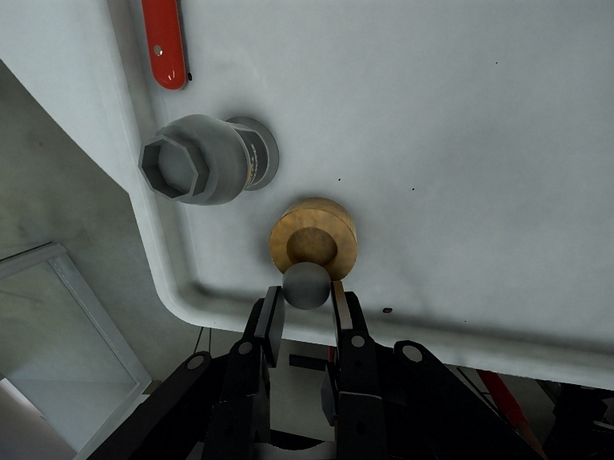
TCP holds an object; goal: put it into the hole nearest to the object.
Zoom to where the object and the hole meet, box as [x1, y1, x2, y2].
[220, 150, 390, 320]
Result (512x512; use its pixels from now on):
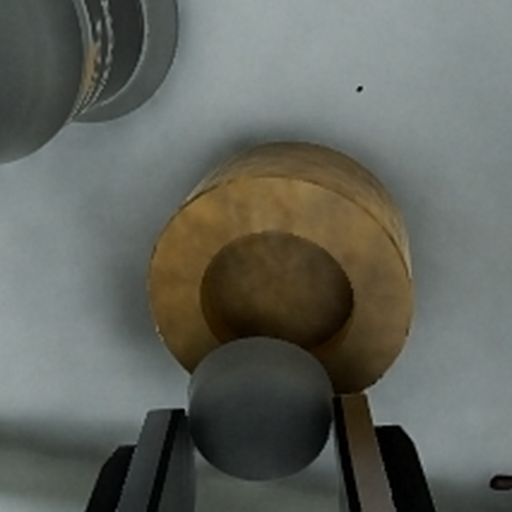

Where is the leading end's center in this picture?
(260, 400)

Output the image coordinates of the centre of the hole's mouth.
(275, 303)

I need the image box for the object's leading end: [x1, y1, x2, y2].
[188, 337, 333, 457]

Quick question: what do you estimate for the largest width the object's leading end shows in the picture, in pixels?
146 px

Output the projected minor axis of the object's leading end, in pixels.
119 px

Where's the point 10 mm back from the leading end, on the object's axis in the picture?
(258, 432)

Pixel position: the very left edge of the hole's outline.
(201, 281)

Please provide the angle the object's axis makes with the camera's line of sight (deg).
37°

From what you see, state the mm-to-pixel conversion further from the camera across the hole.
4.4

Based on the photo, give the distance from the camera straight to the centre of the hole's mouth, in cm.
13.1 cm

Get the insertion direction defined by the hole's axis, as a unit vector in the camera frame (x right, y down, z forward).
[0.17, -0.38, 0.91]

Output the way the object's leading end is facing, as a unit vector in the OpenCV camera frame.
[0.03, -0.39, 0.92]

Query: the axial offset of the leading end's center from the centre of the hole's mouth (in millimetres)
4.5 mm

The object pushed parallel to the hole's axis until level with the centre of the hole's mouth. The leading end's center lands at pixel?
(264, 386)

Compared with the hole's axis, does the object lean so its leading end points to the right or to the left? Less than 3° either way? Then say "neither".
Left

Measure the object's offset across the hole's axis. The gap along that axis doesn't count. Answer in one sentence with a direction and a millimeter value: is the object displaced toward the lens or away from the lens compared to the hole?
It is displaced 20.0 mm away from the lens.
